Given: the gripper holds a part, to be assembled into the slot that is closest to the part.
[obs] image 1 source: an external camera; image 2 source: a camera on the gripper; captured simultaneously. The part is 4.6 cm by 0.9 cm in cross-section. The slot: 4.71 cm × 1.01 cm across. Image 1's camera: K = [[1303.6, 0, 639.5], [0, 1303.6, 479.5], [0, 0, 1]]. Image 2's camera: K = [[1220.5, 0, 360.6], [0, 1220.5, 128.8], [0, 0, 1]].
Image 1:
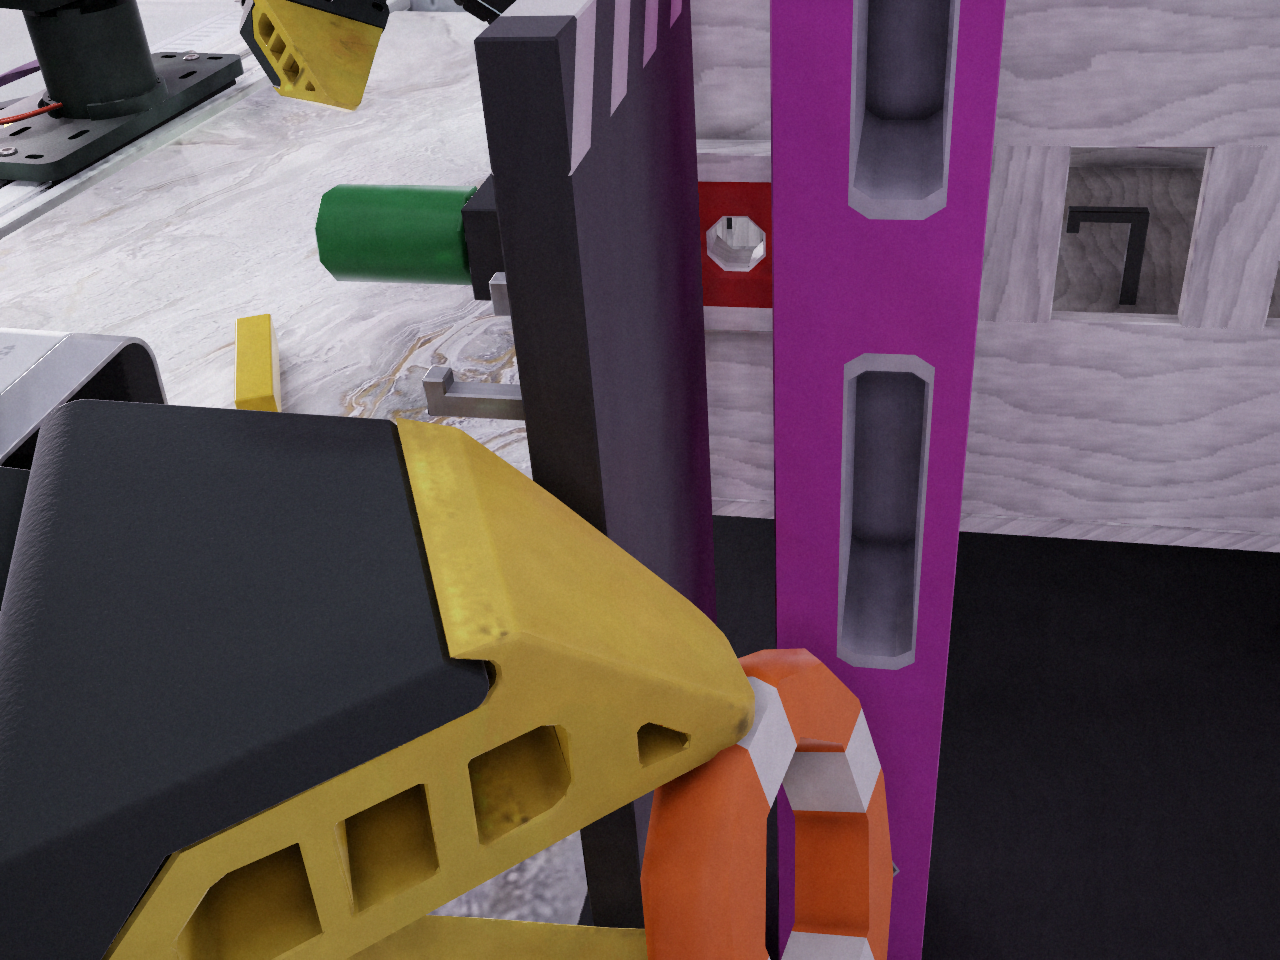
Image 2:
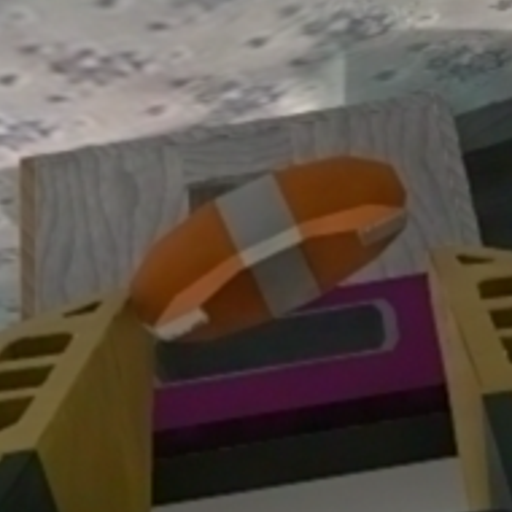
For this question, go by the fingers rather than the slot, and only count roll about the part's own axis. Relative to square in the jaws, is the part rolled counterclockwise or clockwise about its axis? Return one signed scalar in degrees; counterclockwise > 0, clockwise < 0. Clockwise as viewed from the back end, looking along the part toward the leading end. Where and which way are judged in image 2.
19.0

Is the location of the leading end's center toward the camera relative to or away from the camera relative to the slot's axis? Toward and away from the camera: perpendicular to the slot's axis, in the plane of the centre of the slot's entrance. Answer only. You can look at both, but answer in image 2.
toward

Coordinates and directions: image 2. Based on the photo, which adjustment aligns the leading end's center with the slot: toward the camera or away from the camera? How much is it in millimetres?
away, 5 mm

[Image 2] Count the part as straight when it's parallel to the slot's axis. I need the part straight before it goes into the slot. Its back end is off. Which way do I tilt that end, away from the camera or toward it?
Away from the camera.

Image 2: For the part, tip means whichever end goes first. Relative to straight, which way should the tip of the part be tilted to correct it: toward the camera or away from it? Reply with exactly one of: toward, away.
toward

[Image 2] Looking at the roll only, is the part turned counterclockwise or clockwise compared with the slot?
counterclockwise

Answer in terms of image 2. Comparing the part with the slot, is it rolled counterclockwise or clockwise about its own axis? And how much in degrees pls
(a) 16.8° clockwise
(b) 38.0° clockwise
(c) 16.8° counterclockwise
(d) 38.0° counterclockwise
c

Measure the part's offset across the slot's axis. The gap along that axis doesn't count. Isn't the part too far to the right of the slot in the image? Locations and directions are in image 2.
Yes

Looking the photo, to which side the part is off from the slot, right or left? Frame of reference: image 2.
Right

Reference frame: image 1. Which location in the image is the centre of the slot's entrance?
(881, 524)

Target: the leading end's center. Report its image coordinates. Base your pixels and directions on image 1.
(838, 728)

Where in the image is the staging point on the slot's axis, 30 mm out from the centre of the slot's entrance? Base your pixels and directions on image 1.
(871, 674)

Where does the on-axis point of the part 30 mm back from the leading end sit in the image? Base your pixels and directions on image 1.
(761, 927)

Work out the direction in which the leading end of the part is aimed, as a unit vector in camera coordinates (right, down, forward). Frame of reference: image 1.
[0.38, -0.52, 0.76]

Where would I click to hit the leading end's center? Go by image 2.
(288, 286)

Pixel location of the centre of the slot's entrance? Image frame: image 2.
(269, 343)

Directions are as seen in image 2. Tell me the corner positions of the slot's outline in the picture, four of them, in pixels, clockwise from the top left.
(152, 338), (380, 301), (387, 347), (155, 385)

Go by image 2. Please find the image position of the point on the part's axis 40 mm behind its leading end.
(259, 221)

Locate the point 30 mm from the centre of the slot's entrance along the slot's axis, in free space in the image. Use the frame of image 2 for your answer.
(247, 279)

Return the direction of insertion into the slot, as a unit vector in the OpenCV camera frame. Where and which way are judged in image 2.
[0.07, 0.53, 0.84]

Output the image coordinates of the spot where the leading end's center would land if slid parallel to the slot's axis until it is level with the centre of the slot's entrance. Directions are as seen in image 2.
(306, 353)

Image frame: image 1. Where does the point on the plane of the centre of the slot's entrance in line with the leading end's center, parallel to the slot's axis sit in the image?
(853, 565)

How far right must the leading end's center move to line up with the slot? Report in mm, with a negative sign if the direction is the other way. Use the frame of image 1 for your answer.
3

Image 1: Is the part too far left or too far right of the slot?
left
